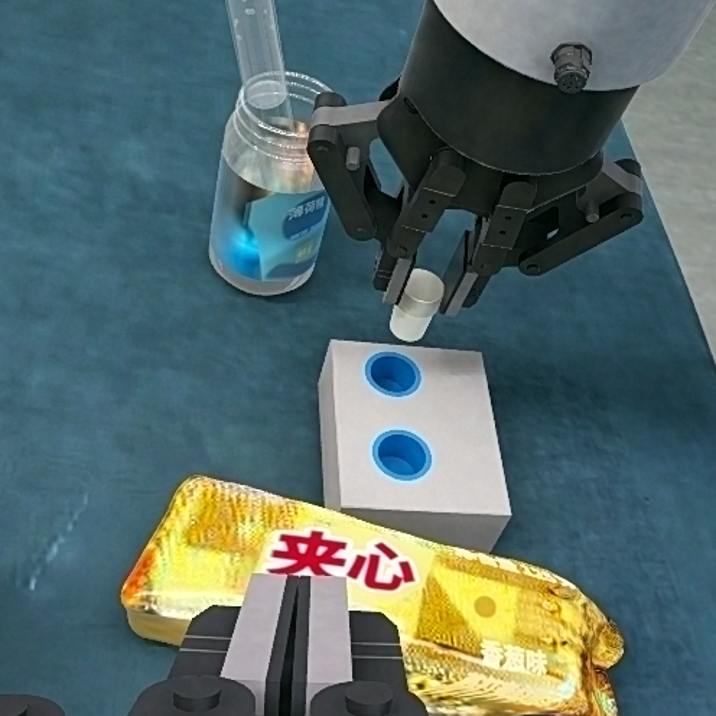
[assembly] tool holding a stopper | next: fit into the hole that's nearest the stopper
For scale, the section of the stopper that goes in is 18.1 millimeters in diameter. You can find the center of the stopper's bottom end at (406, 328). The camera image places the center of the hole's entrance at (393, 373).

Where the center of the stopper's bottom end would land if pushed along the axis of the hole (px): (392, 368)
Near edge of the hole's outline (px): (386, 390)
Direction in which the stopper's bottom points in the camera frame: [-0.22, 0.65, 0.73]
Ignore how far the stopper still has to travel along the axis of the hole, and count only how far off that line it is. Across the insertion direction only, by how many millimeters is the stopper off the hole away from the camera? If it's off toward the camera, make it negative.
+3 mm
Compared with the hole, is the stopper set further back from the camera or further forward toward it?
Further back
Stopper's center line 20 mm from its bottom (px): (417, 299)
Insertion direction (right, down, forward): [-0.22, 0.65, 0.73]
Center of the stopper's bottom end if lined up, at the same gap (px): (407, 334)
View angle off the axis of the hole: 41°
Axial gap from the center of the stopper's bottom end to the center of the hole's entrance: 3.0 cm
